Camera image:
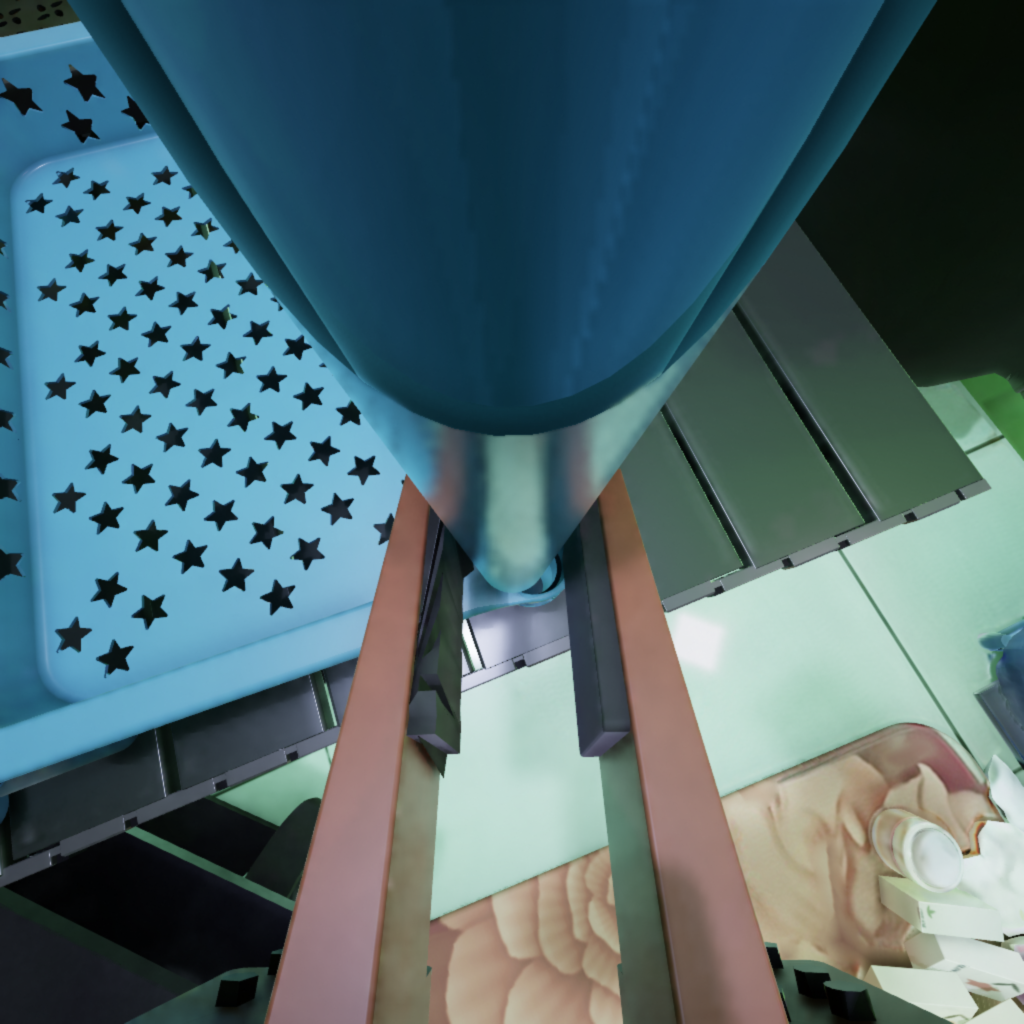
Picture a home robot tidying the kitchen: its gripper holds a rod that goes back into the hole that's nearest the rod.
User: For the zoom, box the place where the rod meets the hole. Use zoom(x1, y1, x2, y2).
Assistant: zoom(430, 460, 620, 650)
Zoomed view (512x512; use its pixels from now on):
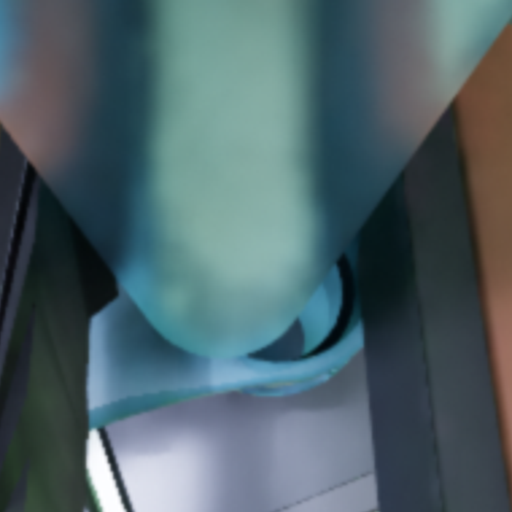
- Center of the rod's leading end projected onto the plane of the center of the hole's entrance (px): (221, 272)
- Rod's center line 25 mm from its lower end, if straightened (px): (222, 215)
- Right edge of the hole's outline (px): (375, 263)
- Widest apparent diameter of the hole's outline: 195 px
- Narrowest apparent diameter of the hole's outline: 188 px
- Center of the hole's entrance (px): (278, 263)
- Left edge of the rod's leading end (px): (132, 268)
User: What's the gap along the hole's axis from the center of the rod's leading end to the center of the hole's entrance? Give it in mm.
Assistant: Hard to tell from nearly end-on: about 0 to 4 mm. A side view would help.
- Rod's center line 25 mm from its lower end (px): (221, 221)
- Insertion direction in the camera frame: [0.00, 0.27, 0.96]
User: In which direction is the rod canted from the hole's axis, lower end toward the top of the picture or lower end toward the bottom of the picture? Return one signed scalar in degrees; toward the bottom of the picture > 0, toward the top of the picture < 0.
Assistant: -1.1
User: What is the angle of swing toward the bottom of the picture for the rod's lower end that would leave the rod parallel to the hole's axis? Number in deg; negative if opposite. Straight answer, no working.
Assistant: 1.1
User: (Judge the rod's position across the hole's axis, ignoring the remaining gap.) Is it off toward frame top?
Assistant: No
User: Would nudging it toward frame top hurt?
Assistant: No
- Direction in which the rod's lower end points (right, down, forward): [0.00, 0.25, 0.97]
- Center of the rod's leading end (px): (221, 268)
